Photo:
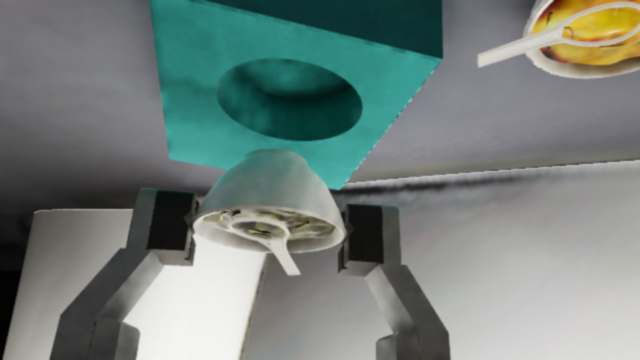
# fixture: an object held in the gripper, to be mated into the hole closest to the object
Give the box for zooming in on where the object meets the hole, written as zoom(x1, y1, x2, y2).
zoom(140, 0, 480, 340)
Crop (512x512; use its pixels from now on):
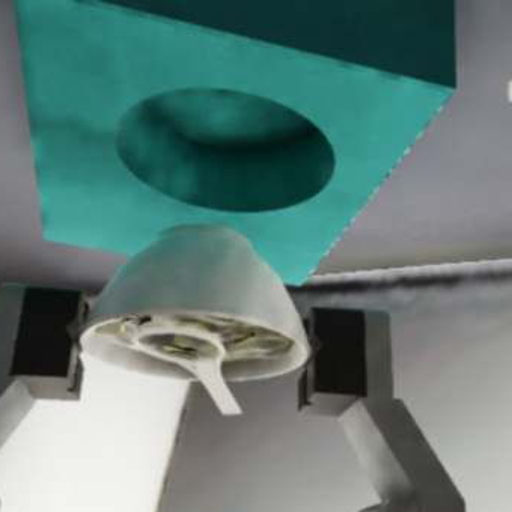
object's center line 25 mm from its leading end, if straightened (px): (185, 368)
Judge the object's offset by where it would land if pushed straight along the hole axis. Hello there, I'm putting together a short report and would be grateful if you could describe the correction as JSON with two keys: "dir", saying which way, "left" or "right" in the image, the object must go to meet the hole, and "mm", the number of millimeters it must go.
{"dir": "right", "mm": 1.7}
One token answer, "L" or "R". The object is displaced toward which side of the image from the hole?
L
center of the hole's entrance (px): (225, 159)
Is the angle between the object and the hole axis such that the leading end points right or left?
left
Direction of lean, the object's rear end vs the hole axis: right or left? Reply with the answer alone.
right
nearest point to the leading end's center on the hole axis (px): (215, 224)
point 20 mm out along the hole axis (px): (211, 252)
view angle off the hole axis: 58°
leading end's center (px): (203, 246)
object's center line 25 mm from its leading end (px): (193, 369)
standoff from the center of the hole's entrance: 14.2 mm
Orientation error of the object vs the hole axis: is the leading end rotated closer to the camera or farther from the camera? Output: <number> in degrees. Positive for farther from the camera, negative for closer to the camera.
0
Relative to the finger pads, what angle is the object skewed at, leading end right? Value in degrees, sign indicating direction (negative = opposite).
0
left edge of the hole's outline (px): (114, 141)
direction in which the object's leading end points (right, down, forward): [0.03, -0.92, 0.40]
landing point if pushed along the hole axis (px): (212, 184)
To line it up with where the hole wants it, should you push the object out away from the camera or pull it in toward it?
Pull in
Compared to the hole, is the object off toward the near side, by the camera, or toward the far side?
Toward the far side, 10.4 mm.
